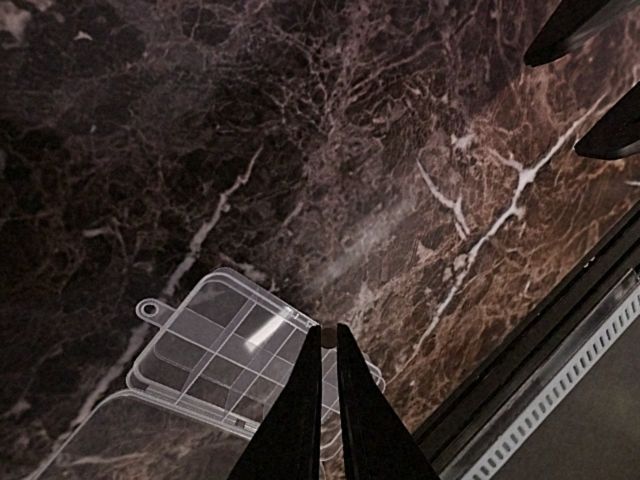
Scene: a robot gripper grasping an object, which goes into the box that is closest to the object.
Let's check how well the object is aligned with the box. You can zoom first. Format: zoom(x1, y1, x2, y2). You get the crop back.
zoom(230, 210, 420, 400)
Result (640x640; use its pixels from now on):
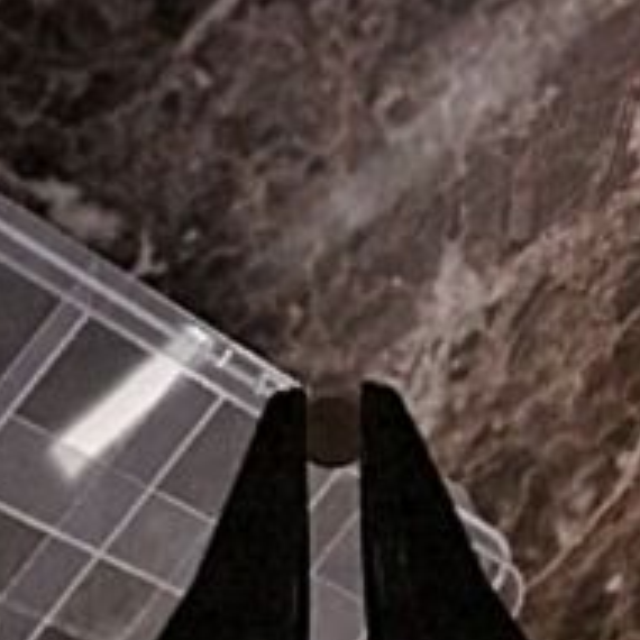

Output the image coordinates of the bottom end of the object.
(331, 415)

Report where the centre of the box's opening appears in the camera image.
(225, 508)

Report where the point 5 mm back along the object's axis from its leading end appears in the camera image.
(332, 436)

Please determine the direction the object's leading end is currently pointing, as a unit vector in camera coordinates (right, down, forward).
[0.03, -0.14, 0.99]

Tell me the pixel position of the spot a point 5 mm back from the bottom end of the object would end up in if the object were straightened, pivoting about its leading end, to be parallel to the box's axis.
(341, 436)

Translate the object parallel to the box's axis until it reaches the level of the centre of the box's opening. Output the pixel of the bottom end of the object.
(326, 402)

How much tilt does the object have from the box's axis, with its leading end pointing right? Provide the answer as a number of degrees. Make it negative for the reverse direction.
15

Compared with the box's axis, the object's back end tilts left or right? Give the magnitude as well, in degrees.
left, 15°

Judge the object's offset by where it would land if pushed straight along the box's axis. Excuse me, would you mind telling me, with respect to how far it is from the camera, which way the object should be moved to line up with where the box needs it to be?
Farther from the camera

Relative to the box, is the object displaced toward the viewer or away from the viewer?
Toward the viewer

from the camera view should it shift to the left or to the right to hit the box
to the left

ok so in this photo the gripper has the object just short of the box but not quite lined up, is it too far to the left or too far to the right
too far to the right

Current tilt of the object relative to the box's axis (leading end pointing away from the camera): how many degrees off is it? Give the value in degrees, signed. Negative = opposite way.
5

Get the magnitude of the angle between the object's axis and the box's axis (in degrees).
15°
